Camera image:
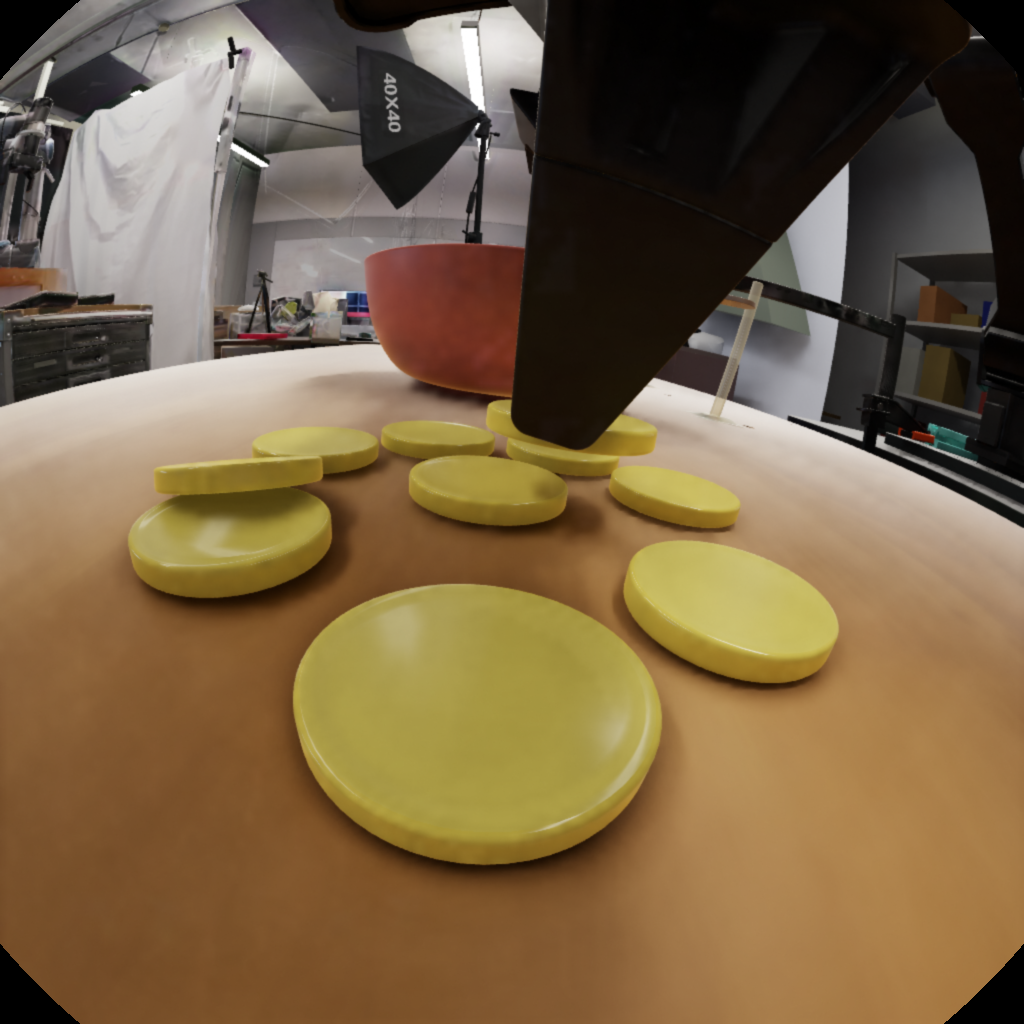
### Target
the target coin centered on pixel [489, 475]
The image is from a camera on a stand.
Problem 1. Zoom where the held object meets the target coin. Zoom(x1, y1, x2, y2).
zoom(280, 140, 860, 720)
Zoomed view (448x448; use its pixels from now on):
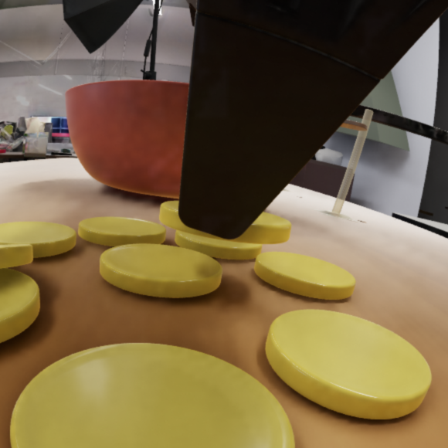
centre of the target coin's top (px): (161, 259)
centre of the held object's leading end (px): (224, 227)
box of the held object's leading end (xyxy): [159, 215, 288, 244]
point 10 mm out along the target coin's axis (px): (166, 216)
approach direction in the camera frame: [-0.12, 0.93, 0.36]
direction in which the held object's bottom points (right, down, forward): [-0.12, 0.93, 0.34]
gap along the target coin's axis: 9.7 mm
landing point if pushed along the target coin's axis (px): (217, 269)
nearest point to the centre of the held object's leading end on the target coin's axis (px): (166, 217)

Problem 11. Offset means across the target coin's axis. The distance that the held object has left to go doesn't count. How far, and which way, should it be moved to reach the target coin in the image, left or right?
12.9 mm left

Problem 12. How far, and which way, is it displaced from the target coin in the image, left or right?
12.9 mm right

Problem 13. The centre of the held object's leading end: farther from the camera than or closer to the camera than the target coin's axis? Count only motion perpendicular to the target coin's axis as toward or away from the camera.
closer

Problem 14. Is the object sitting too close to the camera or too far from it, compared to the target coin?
Too close

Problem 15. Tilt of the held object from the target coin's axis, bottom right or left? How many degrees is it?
0°
